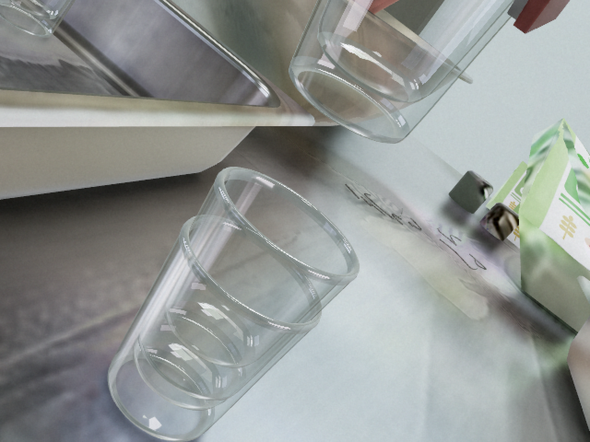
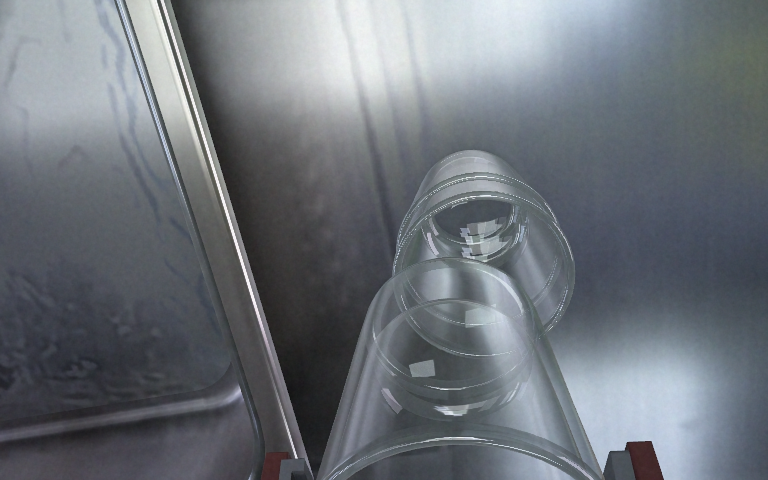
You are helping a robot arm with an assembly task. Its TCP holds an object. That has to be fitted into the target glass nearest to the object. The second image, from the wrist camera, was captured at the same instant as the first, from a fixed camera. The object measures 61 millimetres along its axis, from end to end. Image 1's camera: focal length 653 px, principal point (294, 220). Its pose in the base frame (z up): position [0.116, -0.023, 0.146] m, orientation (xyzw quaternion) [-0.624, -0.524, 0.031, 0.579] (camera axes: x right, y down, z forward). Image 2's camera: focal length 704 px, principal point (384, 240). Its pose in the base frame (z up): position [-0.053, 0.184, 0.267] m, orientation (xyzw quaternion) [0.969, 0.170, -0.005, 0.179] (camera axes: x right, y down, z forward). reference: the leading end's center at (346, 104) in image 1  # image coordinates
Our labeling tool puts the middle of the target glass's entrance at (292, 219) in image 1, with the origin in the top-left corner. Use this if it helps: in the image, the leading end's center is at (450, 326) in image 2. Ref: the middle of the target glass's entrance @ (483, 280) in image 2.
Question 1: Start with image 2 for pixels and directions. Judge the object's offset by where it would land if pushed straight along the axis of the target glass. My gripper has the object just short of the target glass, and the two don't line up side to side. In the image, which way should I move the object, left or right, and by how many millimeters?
Right, 9.4 mm

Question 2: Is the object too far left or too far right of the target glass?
left

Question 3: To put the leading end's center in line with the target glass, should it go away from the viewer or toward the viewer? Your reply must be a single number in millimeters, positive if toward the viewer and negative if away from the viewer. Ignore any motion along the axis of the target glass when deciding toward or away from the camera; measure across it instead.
-4.9

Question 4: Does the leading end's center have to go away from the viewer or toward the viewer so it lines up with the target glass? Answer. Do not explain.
away

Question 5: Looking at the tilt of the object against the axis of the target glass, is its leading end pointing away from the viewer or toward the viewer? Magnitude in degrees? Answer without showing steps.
toward, 10.4°

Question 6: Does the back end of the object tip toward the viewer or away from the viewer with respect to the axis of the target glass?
away

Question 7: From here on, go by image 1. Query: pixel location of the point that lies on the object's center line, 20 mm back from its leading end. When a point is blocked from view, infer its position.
(382, 45)

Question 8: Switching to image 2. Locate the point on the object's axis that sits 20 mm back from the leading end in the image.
(452, 384)

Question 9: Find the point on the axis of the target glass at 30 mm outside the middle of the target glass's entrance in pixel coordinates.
(490, 328)

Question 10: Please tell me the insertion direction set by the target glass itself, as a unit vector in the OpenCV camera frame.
[0.07, -0.34, 0.94]

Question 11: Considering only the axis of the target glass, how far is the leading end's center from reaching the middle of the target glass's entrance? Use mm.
36.4 mm

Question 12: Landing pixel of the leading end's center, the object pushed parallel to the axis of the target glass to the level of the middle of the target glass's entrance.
(448, 267)

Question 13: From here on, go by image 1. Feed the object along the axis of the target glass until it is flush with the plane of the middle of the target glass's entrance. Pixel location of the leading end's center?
(277, 198)

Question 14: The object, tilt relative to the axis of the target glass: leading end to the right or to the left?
right

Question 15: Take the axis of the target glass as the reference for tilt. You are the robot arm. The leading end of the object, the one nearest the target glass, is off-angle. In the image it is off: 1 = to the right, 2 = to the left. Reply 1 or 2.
1
